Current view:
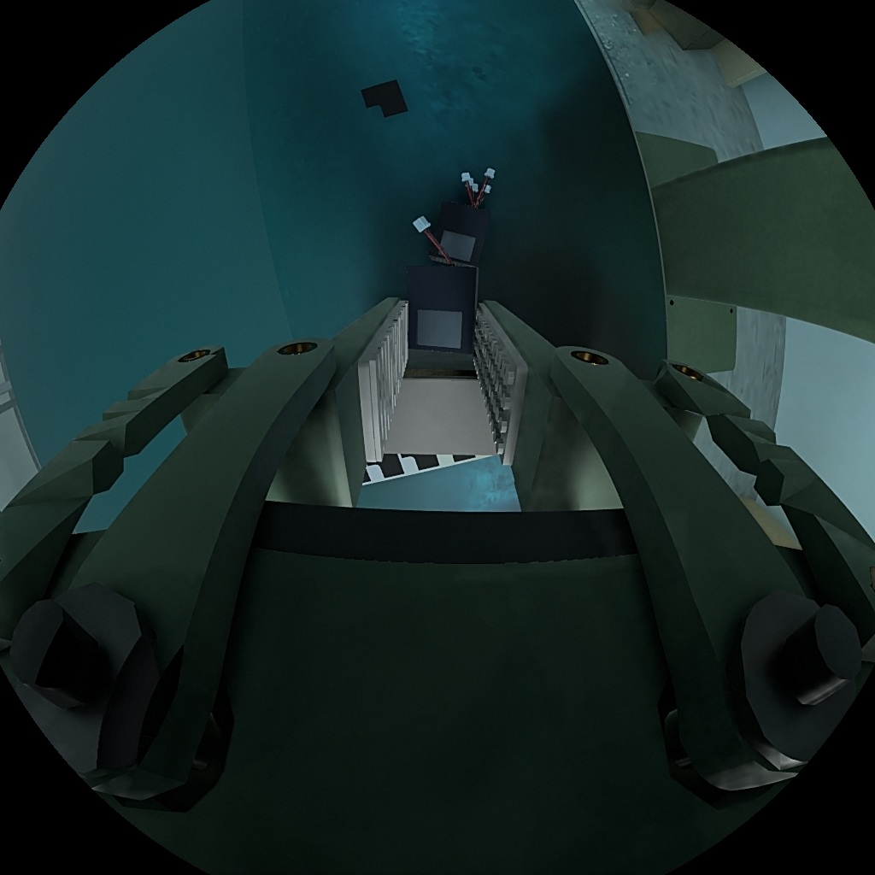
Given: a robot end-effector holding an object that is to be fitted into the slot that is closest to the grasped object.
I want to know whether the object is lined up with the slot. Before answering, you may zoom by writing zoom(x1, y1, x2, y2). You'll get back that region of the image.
zoom(290, 130, 570, 410)
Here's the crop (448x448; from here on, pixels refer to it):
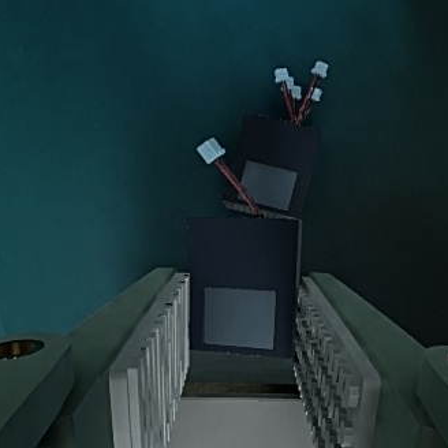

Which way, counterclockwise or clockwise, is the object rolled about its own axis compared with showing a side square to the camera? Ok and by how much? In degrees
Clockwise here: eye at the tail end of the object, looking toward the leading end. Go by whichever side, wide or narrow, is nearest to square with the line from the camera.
Clockwise, 16°

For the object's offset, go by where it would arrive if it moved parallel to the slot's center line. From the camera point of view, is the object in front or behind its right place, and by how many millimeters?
In front, 8 mm

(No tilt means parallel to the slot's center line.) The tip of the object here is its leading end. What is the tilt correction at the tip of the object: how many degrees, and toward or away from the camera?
2° toward the camera

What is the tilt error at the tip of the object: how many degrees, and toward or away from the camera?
2° away from the camera

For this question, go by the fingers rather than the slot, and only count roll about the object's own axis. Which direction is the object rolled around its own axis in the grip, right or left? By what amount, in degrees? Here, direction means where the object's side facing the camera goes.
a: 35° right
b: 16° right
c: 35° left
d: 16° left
d

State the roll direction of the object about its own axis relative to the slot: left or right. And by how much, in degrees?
Left, 16°
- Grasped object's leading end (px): (240, 352)
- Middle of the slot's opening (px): (241, 387)
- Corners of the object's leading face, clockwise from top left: (185, 349), (192, 346), (295, 355), (291, 359)
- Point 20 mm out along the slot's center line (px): (242, 306)
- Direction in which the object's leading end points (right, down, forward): [-0.03, 0.90, 0.44]
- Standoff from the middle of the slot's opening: 1.0 cm
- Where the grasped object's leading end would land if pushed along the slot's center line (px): (239, 395)
